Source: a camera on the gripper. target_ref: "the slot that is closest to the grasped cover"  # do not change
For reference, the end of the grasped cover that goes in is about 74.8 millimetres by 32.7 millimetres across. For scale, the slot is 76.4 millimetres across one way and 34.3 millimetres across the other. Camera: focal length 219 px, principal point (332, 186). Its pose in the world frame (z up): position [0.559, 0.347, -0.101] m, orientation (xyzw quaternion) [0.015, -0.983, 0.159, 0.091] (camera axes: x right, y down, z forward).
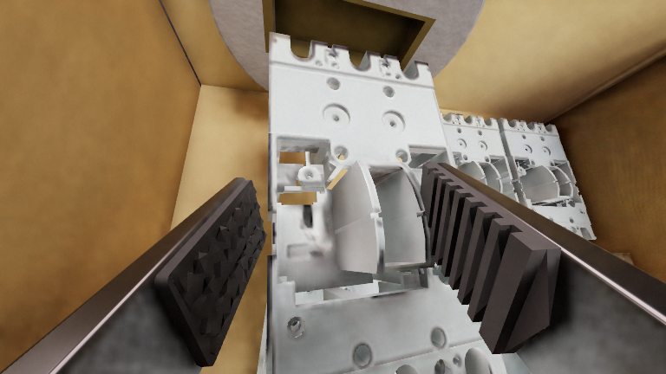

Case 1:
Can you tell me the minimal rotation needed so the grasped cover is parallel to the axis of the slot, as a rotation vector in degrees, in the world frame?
[0, 0, -5]

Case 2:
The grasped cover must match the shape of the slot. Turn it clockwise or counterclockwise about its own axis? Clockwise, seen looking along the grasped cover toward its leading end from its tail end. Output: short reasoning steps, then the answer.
Across its leading end, its midline runs from (269, 65) to (408, 87)
Matched to the slot, that would run from (269, 68) to (410, 84)
So it's rolled about 3° clockwise
Answer: Counterclockwise

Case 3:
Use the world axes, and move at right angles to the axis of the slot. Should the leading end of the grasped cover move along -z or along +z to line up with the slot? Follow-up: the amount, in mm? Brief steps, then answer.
Move right ≈ 0.2 mm, along [-0.97, 0.00, 0.25]
Move farther from the camera ≈ -0.6 mm, along [-0.25, 0.00, -0.97]
z: 0.2 × 0.25 + -0.6 × -0.97 = 0.6 mm
Answer: 0.6 mm +z

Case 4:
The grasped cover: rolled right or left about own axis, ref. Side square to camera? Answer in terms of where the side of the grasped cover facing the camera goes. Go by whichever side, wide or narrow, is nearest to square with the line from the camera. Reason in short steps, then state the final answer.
Across its leading end, its midline runs from (269, 65) to (408, 87)
Square to the camera, that would run from (275, 89) to (420, 63)
So it's rolled about 24° right
Answer: Right

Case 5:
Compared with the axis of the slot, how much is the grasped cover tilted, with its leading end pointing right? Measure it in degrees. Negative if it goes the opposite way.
-5

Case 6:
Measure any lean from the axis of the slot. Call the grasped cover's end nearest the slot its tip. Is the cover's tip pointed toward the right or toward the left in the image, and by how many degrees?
Toward the left, 5°

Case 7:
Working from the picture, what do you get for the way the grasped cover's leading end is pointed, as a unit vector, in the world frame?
[0.08, -1.00, 0.00]

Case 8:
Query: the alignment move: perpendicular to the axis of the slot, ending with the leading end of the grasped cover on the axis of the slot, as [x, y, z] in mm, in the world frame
[0.0, 0.0, 0.7]

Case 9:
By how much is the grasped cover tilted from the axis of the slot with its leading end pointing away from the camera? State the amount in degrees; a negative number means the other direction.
-1

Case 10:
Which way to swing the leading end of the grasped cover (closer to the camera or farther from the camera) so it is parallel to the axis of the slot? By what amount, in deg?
1° farther
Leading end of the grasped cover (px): (345, 77)
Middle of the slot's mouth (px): (344, 37)
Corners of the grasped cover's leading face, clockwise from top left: (269, 31), (427, 62), (393, 106), (269, 90)
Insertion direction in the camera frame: [0.00, -0.95, 0.31]
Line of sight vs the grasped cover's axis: 46°
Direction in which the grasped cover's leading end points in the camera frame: [-0.08, -0.95, 0.30]
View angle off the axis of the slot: 37°
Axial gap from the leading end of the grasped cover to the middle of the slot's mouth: 27.2 mm
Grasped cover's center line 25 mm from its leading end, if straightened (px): (346, 118)
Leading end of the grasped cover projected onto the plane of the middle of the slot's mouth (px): (344, 38)
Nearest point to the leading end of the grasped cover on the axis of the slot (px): (345, 76)
